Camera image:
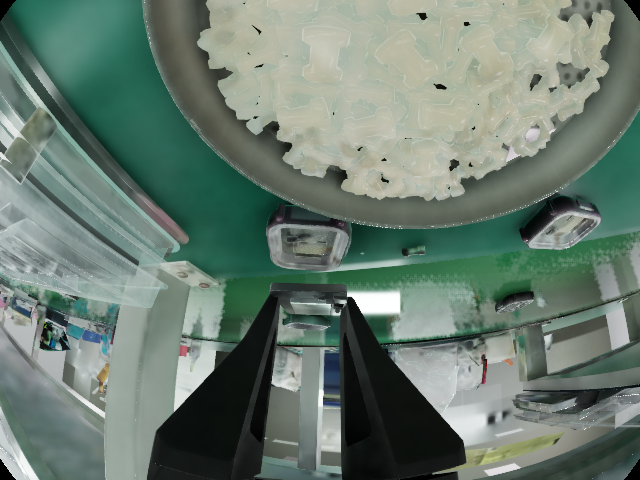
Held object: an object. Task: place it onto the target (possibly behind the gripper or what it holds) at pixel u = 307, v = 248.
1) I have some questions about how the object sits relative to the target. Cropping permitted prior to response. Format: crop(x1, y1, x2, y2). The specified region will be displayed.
crop(240, 200, 390, 350)
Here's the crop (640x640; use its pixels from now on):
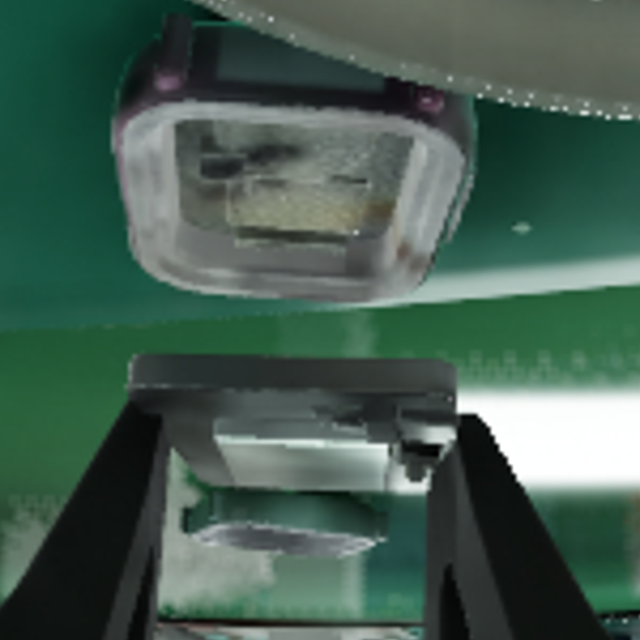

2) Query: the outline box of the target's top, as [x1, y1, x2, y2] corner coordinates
[144, 106, 440, 284]

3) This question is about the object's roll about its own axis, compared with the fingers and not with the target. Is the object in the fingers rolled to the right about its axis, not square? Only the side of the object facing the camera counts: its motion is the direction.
No

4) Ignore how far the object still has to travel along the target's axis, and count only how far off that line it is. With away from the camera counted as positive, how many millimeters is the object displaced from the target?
2 mm

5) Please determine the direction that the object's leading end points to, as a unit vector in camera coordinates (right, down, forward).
[0.05, -0.88, 0.48]

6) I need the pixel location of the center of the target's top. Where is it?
(287, 208)

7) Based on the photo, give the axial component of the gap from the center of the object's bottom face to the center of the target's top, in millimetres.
22 mm

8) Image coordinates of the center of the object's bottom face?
(311, 417)

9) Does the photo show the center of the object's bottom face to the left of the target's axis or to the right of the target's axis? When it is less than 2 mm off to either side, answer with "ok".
Right

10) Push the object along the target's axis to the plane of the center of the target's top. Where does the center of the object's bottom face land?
(320, 219)

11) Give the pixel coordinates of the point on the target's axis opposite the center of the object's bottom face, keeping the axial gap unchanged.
(275, 409)

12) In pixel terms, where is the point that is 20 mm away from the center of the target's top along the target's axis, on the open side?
(276, 387)

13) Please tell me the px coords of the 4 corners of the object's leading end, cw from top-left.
(123, 350), (458, 357), (453, 465), (205, 458)

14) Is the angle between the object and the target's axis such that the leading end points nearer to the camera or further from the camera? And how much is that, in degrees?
Nearer, 1 degree

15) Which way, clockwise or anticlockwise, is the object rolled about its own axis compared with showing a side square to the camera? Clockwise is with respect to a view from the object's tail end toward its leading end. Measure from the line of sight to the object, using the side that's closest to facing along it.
Anticlockwise

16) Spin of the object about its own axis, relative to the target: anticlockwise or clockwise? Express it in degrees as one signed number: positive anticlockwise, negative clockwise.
10

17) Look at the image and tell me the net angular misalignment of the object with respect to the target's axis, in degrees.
1 degree
